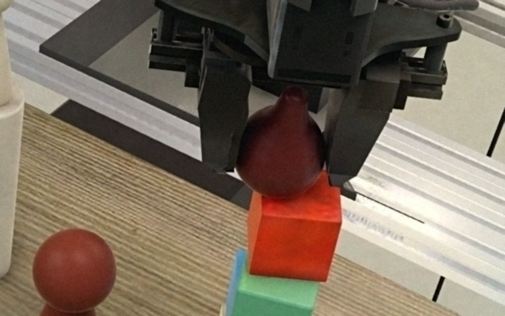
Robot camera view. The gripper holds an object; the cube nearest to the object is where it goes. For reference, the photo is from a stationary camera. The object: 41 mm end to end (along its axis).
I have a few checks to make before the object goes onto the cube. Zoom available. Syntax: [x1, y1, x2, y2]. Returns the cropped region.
[160, 0, 390, 230]
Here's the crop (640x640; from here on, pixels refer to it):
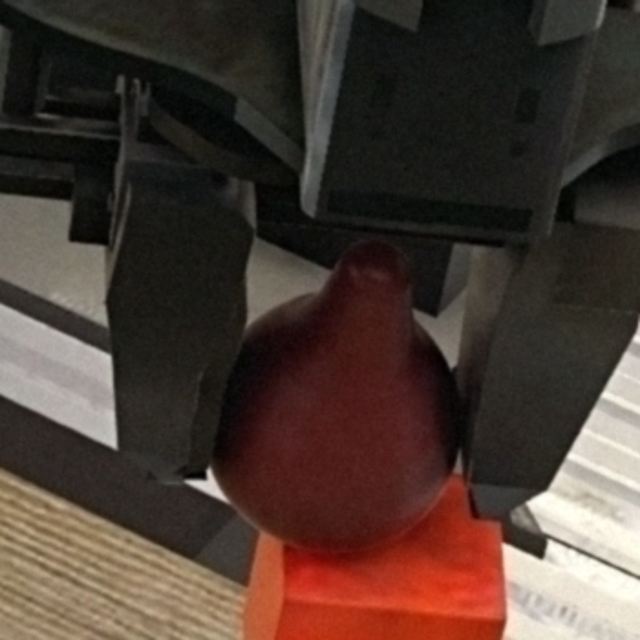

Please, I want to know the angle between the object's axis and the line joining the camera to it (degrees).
41 deg

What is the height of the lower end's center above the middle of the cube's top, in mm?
4.6 mm

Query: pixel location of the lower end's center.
(319, 468)

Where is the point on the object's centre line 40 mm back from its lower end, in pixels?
(378, 260)

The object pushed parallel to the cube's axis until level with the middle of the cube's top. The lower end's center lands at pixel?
(313, 495)

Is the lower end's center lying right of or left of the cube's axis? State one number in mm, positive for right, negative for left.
-10.8

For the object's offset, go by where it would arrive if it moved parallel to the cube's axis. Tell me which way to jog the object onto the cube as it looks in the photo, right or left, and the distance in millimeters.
Right, 10.8 millimeters

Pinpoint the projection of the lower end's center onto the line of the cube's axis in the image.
(398, 504)

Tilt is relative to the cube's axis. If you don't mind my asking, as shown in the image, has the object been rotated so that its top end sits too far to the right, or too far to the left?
Its top end sits 2° too far to the right.

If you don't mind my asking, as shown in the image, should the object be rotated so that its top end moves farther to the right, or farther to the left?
Its top end should move 2° farther to the left.

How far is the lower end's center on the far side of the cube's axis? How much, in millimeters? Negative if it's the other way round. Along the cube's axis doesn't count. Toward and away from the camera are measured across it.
3.7

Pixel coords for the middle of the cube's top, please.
(391, 531)

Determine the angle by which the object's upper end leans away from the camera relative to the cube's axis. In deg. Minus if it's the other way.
-11

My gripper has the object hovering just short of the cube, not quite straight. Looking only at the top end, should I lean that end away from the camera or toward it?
Away from the camera.
